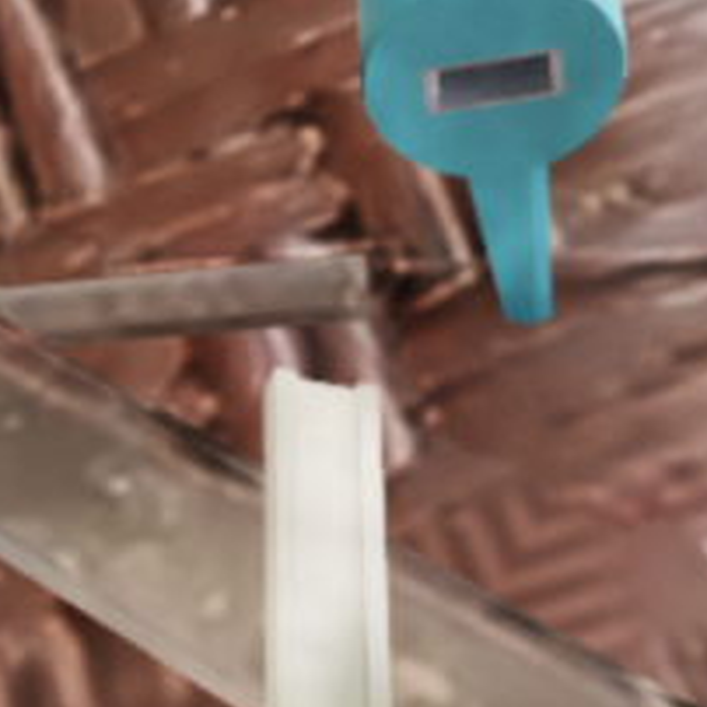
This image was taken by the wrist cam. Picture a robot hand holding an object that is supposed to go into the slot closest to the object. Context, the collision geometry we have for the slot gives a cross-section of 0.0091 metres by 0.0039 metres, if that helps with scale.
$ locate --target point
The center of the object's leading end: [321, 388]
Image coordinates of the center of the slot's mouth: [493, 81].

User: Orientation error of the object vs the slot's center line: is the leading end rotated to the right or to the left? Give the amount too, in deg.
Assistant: 0 degrees
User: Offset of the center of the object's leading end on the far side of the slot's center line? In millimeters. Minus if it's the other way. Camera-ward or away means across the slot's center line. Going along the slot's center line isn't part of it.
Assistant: +3.6
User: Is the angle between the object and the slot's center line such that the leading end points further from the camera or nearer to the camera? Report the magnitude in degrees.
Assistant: 2 degrees nearer
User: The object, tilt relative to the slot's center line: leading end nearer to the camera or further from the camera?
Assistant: nearer
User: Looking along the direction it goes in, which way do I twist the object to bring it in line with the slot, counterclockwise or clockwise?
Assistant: Twist it 29° counterclockwise.
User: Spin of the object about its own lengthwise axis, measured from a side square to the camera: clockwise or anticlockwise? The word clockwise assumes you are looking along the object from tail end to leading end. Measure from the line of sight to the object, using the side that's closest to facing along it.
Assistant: clockwise
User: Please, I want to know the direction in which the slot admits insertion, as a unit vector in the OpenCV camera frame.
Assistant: [-0.01, -0.87, 0.50]
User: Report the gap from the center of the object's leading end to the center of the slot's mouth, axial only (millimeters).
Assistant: 26.7
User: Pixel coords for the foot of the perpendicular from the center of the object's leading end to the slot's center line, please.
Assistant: [516, 343]
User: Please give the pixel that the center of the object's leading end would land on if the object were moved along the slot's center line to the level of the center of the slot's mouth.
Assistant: [316, 129]
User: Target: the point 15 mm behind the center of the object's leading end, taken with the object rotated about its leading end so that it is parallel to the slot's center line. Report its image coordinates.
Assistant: [324, 556]
